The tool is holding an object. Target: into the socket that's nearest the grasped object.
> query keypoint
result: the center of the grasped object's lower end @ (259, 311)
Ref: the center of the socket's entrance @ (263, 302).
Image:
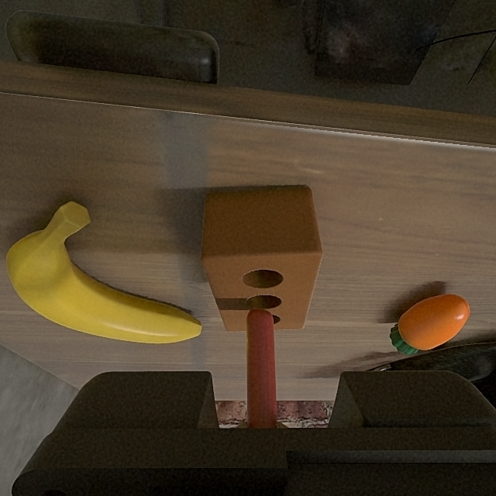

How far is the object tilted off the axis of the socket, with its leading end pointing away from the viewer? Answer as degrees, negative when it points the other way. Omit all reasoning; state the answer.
4
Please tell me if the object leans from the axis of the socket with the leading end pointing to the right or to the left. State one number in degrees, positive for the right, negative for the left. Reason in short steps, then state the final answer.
Leading end at (259, 311)
50 mm back along its center line: (253, 409)
If it were straight, that would be at (263, 410)
The difference has a component of 9.4 px to the left
At about 2.13 px/mm, that's 9.4 / 2.13 = 4.4 mm
Its back end leans asin(4.4 / 50) = 5° that way, so its leading end points to the right
Final answer: 5
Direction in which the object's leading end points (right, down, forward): [0.08, -0.79, 0.61]
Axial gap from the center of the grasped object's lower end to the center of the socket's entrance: 4.3 mm
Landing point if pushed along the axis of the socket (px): (259, 303)
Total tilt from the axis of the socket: 6 deg
